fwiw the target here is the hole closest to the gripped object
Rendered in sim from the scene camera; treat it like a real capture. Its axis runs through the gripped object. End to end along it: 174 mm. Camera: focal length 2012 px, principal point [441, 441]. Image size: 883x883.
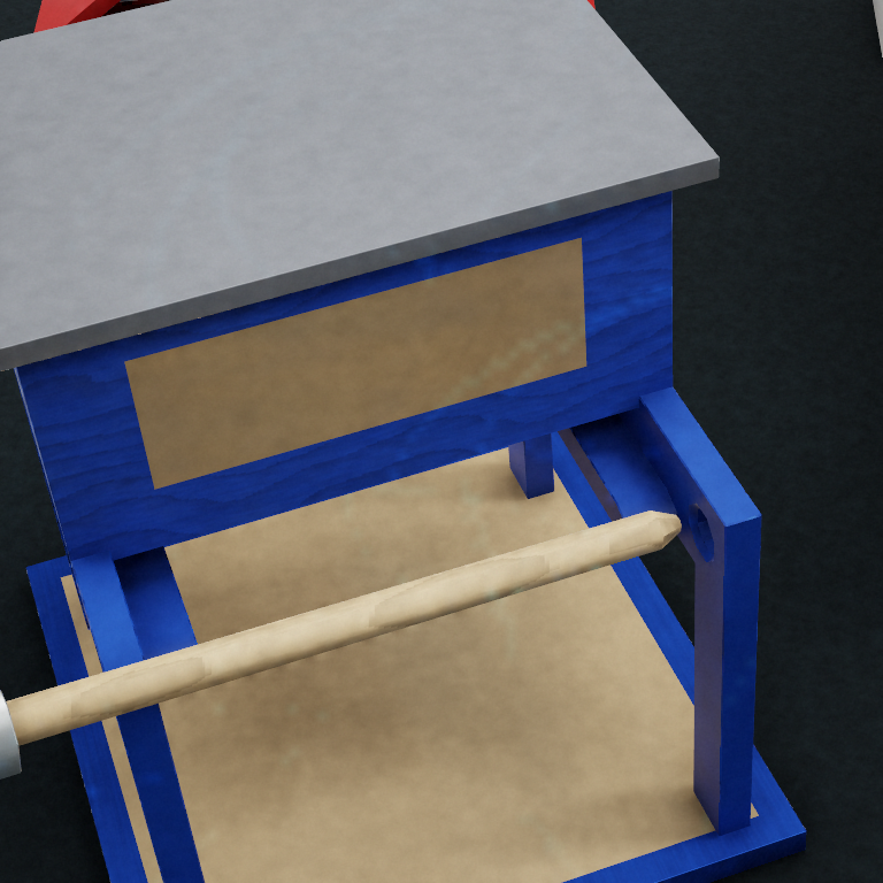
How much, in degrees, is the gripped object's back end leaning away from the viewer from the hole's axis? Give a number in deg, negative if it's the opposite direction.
-12

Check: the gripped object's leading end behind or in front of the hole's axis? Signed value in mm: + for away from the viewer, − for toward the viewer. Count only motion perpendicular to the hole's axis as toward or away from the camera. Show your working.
Leading end at [677, 523], hole at [701, 532]
Gap along the axis ≈ 3.2 mm
Pushed straight in, it lands at [692, 518]
Its miss has a component of 5.1 px away from the viewer
Scale that way ≈ 1.47 px/mm
Offset = 5.1 / 1.47 = 3.5 mm
=> +3.5

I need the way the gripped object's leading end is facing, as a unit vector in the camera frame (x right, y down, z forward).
[0.89, -0.24, 0.38]

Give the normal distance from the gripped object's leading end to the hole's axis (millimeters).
4.7
